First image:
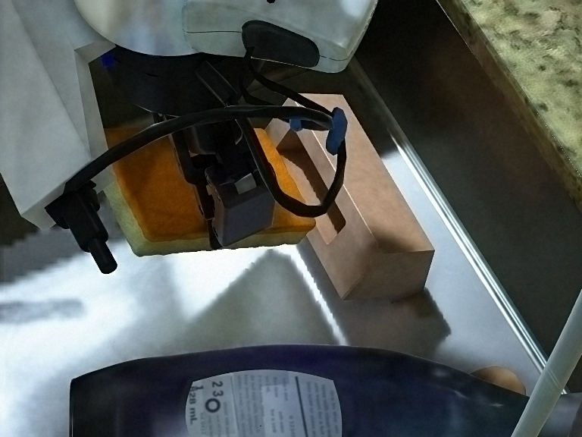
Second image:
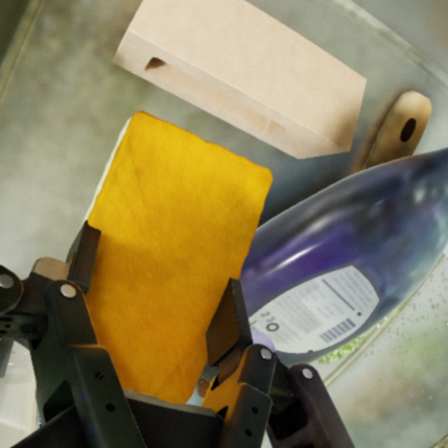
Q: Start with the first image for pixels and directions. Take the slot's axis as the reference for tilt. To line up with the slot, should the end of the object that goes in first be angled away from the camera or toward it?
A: toward

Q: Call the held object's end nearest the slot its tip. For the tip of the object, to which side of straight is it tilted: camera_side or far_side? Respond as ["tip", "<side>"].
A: ["tip", "far_side"]

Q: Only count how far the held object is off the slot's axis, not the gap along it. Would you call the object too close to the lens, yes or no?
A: Yes

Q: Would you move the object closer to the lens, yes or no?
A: No

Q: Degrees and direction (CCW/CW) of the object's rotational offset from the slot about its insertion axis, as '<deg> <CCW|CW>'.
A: 2 CW

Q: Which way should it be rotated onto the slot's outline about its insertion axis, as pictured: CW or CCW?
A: CCW
